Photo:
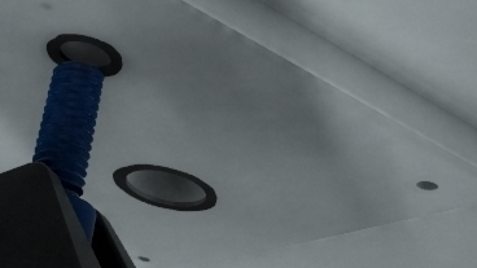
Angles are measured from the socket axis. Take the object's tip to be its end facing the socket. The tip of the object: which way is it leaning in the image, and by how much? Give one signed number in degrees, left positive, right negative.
4°

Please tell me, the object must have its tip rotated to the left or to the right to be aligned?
To the right.

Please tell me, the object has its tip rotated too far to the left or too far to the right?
Too far to the left.
